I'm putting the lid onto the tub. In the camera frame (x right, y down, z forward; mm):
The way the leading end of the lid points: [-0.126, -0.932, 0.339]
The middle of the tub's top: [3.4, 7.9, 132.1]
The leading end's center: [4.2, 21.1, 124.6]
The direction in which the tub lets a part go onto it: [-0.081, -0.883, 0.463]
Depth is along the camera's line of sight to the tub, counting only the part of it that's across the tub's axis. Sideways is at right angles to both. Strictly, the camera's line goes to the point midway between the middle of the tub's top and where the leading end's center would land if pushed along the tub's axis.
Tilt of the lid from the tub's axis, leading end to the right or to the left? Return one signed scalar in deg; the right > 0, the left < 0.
-2

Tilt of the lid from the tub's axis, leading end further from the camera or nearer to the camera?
nearer

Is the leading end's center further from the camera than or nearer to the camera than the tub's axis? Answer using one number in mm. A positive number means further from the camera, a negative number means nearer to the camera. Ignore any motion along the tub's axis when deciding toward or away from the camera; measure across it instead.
-0.5
